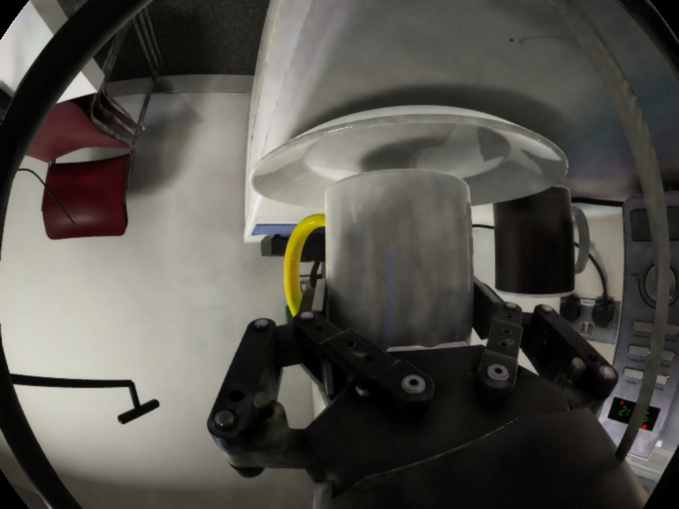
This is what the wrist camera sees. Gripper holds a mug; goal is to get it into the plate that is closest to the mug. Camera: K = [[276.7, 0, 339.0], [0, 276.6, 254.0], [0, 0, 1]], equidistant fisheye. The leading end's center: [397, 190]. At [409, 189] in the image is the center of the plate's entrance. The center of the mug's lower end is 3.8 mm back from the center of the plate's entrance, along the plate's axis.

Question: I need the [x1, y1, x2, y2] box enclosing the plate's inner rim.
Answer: [254, 123, 562, 210]

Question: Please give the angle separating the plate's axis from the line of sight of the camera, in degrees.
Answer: 77

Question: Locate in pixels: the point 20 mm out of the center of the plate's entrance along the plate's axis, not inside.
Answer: [411, 221]

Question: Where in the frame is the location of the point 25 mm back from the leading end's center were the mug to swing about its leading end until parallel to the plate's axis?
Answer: [399, 234]

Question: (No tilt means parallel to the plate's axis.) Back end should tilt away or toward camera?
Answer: away

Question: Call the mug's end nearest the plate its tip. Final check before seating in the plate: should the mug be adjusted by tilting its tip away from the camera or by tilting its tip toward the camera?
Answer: It should be adjusted by tilting its tip 2° toward the camera.

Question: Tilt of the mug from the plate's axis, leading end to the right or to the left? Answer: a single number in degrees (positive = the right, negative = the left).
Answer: 0

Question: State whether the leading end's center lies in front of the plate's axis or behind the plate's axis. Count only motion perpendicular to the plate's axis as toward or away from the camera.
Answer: In front
